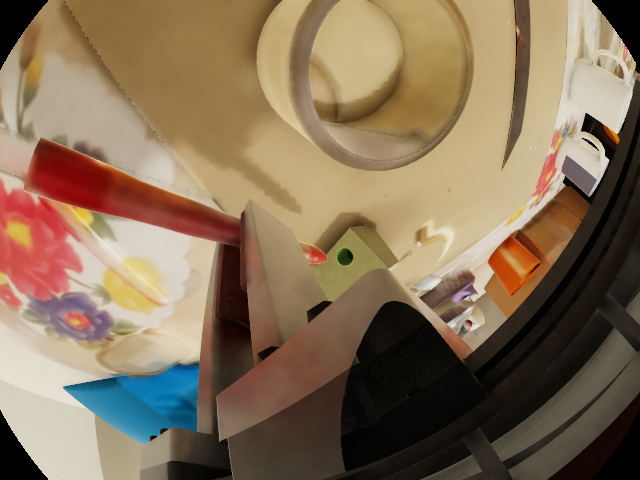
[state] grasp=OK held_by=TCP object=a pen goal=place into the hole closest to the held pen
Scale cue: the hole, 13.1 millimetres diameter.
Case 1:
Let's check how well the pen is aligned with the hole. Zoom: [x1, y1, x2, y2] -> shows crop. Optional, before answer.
[280, 200, 380, 300]
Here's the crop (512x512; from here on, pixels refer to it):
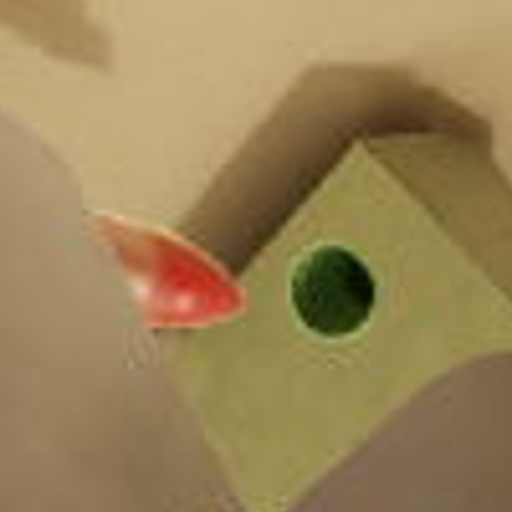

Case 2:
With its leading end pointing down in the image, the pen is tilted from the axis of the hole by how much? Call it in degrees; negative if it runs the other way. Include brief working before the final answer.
Leading end at x=230, y=301
20 mm back along its center line: x=155, y=279
If it were straight, that would be at x=142, y=327
The difference has a component of 41.7 px up in the image
At about 9.18 px/mm, that's 41.7 / 9.18 = 4.5 mm
Its rear end leans asin(4.5 / 20) = 13° that way, so its leading end points down in the image
Answer: 13

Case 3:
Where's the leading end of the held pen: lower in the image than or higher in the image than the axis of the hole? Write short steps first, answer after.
Leading end at x=230, y=301, hole at x=331, y=292
Gap along the axis ≈ 32.0 mm
Pushed straight in, it lands at x=336, y=269
Its miss has a component of 20.5 px up in the image
Scale that way ≈ 6.9 px/mm
Offset = 20.5 / 6.9 = 3.0 mm
Answer: higher

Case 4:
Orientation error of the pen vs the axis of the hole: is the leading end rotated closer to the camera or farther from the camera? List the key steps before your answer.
Leading end at x=230, y=301
20 mm back along its center line: x=155, y=279
If it were straight, that would be at x=142, y=327
The difference has a component of 22.5 px closer to the camera
At about 7.66 px/mm, that's 22.5 / 7.66 = 2.9 mm
Its rear end leans asin(2.9 / 20) = 8° that way, so its leading end points farther from the camera
Answer: farther

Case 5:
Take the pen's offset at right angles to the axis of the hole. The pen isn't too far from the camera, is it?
No, it isn't.

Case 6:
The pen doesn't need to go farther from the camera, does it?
Yes, it does.

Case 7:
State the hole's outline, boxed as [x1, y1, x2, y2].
[291, 247, 373, 336]

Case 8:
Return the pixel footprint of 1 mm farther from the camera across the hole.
6.2
